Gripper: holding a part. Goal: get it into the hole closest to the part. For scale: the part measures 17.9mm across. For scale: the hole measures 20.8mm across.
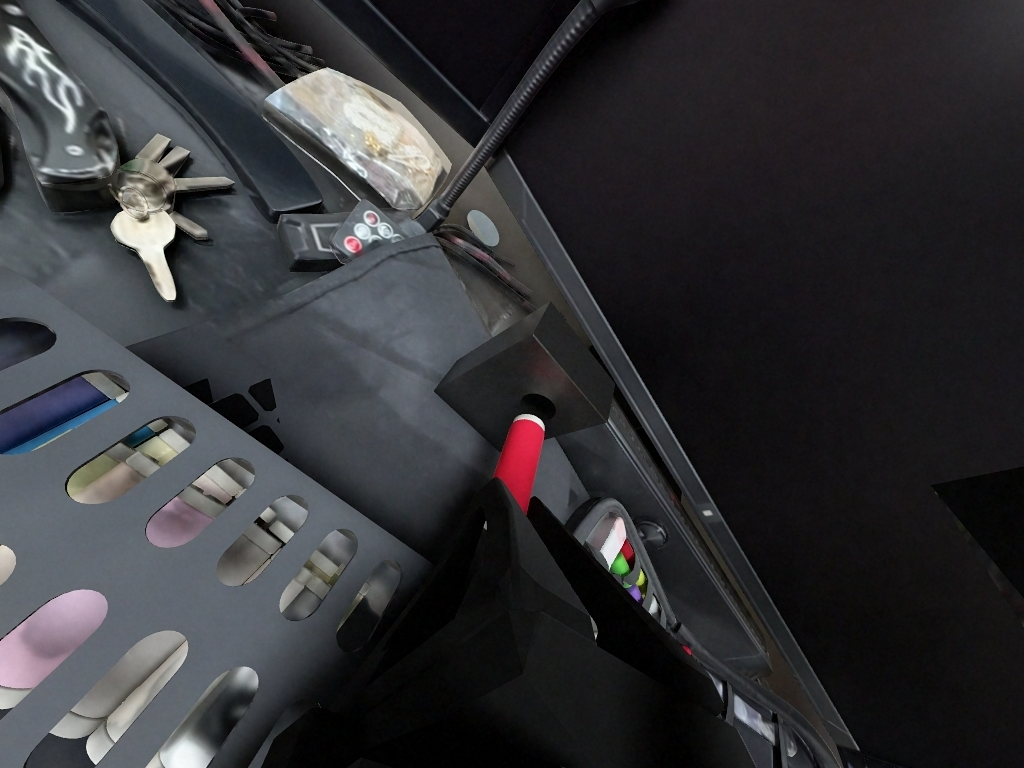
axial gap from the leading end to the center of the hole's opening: 16.0 mm
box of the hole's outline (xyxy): [520, 393, 555, 420]
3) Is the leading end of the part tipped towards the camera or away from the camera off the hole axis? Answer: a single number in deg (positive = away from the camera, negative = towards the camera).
8.2
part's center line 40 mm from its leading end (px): (510,489)
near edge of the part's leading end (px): (533,414)
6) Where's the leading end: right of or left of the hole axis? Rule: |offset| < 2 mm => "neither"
neither
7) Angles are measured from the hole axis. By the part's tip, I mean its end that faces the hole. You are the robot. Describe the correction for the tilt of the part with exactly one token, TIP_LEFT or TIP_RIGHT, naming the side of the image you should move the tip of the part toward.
TIP_RIGHT
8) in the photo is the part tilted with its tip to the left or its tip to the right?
left
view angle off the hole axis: 49.2°
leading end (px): (528,425)
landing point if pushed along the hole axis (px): (537,404)
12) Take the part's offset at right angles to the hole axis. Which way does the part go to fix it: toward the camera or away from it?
Away from the camera, 2.2 mm.
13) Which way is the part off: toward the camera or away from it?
Toward the camera, 2.2 mm.
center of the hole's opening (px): (537,407)
